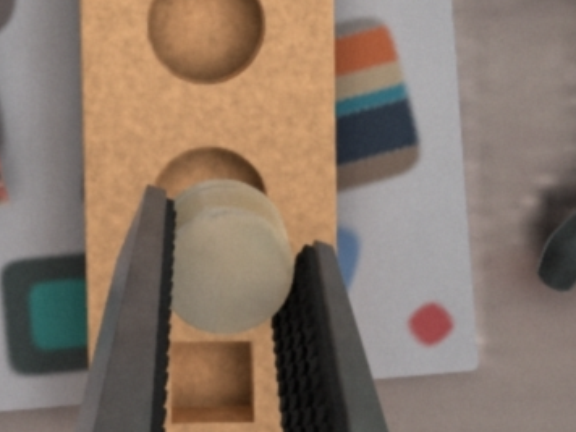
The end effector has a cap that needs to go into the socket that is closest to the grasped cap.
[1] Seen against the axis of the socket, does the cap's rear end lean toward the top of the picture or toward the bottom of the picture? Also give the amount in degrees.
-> down, 7°
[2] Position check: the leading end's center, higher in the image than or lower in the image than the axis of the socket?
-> higher
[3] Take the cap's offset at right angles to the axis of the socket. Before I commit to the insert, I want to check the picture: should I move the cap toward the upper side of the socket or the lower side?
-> Move it toward the lower side in the picture.
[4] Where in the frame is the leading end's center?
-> [219, 240]
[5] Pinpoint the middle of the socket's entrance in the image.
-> [209, 205]
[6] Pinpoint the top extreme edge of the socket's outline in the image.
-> [209, 146]
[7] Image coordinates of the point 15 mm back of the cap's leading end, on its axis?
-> [225, 270]
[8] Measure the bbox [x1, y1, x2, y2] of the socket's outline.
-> [149, 146, 268, 263]
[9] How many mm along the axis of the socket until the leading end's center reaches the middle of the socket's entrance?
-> Can't tell exactly from nearly end-on: roughly 35 to 64 mm. A look from the side would help.
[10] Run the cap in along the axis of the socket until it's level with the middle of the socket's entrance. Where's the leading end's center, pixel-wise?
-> [208, 179]
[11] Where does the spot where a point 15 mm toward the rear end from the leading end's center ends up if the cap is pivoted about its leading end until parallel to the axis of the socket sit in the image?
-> [223, 261]
